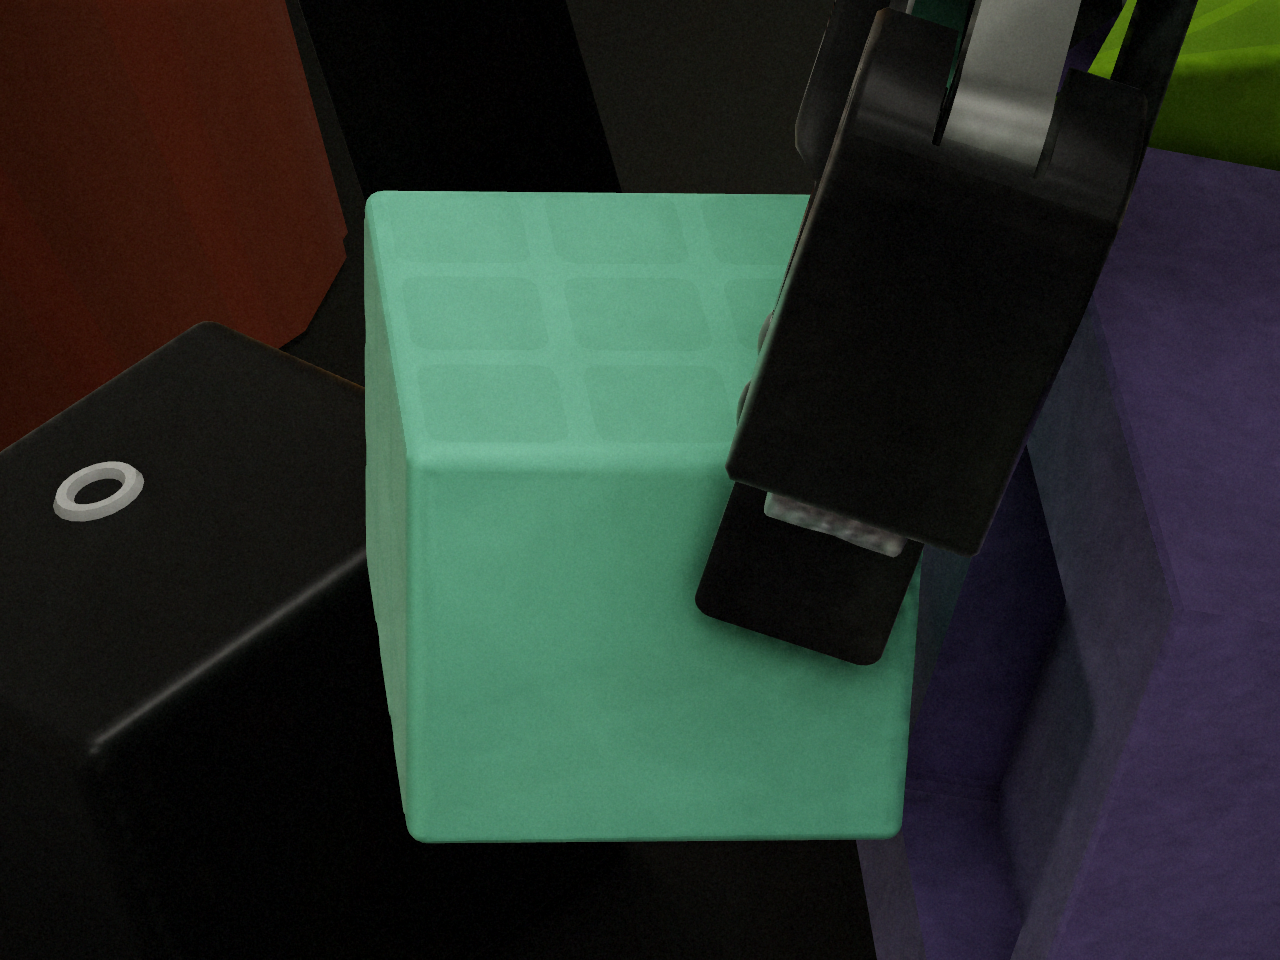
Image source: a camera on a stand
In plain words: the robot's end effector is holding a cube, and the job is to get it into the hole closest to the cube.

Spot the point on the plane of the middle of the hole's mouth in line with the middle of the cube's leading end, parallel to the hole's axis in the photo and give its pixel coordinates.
(996, 531)

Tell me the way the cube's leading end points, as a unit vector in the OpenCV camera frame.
[0.99, -0.05, 0.12]

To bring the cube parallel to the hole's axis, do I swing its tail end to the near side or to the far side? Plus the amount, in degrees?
3.8 degrees to the near side

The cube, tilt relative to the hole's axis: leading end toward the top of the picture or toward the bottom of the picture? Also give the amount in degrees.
12.1 degrees up

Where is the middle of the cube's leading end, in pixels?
(874, 511)

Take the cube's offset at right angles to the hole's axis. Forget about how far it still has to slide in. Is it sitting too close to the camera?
No

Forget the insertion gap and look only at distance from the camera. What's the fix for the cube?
Move it toward the camera.

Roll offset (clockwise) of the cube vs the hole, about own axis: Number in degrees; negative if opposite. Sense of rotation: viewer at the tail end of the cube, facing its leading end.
-0.3

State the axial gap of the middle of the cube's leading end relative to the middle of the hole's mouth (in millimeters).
15.2

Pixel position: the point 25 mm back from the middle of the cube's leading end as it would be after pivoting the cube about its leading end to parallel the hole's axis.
(671, 477)

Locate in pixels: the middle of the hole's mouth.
(988, 756)

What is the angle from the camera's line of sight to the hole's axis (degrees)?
74.5
